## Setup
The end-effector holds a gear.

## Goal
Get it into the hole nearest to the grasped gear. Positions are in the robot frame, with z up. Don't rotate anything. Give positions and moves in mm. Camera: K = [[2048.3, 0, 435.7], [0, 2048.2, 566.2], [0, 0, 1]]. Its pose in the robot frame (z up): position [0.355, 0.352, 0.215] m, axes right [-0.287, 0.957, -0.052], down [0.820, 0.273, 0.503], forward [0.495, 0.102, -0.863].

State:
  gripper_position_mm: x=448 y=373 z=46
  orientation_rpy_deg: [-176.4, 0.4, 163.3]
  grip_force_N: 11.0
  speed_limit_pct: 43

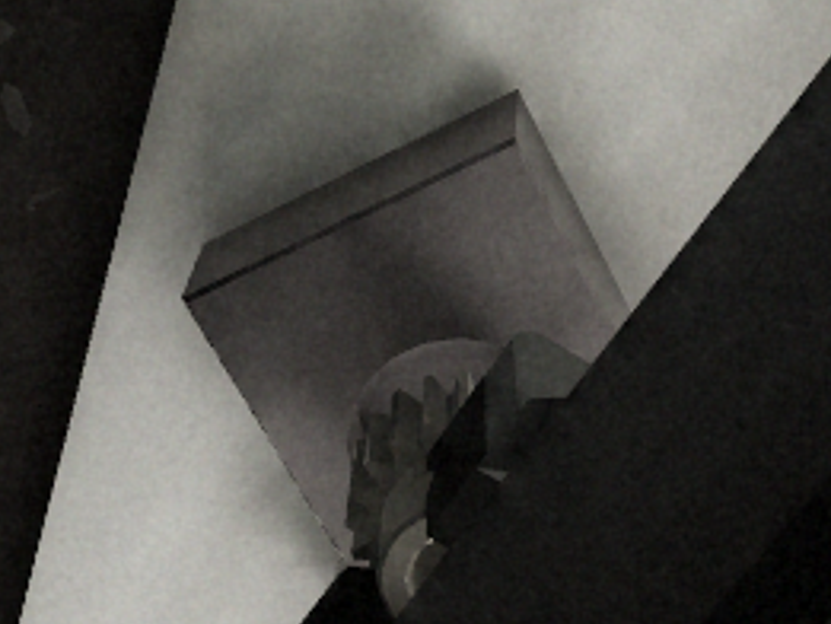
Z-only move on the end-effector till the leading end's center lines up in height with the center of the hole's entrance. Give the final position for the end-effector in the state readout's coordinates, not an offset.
x=448 y=373 z=35

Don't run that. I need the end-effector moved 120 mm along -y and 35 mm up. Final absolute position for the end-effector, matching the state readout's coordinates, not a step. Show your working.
Now at x=448 y=373 z=46
Move by x=0 y=-120 z=35
x: 448 + 0 = 448
y: 373 - 120 = 253
z: 46 + 35 = 81
Answer: x=448 y=253 z=81
